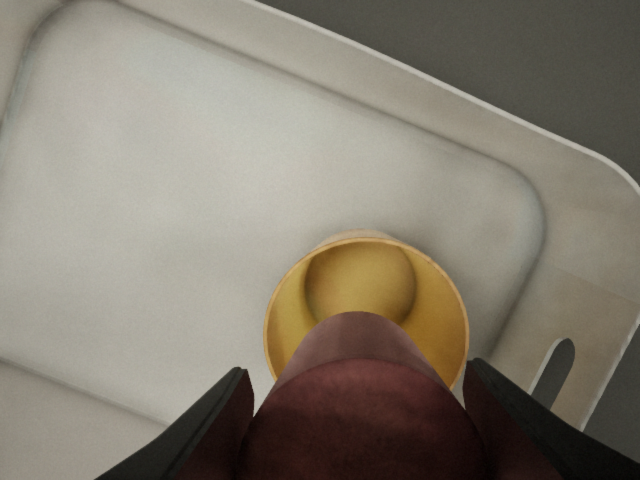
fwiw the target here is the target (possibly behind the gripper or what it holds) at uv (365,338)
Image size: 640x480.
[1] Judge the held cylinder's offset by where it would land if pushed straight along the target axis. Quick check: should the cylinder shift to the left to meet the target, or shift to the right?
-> It should shift to the right.
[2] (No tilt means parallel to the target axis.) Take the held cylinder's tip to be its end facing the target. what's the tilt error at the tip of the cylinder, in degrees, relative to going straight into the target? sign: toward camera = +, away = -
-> -13°
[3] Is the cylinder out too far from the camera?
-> Yes
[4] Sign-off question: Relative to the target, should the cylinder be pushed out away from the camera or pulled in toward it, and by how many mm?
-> In toward the camera, 3.5 mm
